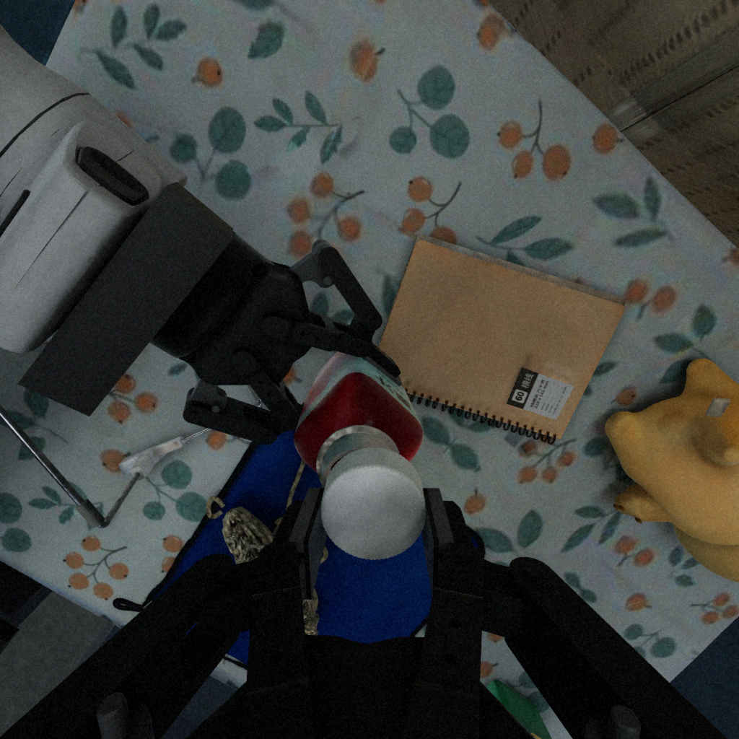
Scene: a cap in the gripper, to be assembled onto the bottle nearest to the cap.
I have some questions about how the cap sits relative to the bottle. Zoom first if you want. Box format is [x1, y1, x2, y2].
[270, 390, 430, 550]
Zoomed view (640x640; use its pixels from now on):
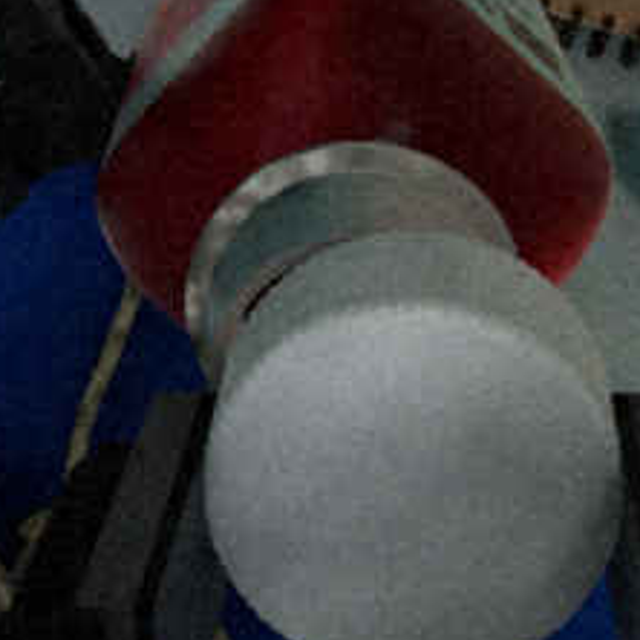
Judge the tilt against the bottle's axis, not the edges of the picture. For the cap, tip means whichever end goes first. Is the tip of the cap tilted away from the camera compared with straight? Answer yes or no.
yes
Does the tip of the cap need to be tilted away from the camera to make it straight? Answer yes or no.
no
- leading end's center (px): (415, 410)
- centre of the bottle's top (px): (356, 375)
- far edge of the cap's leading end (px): (421, 583)
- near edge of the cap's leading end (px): (409, 228)
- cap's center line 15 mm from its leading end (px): (412, 491)
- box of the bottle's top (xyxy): [205, 236, 505, 507]
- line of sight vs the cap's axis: 30°
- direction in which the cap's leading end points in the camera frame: [0.03, -0.21, 0.98]
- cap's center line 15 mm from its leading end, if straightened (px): (421, 495)
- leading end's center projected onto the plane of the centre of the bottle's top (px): (412, 373)
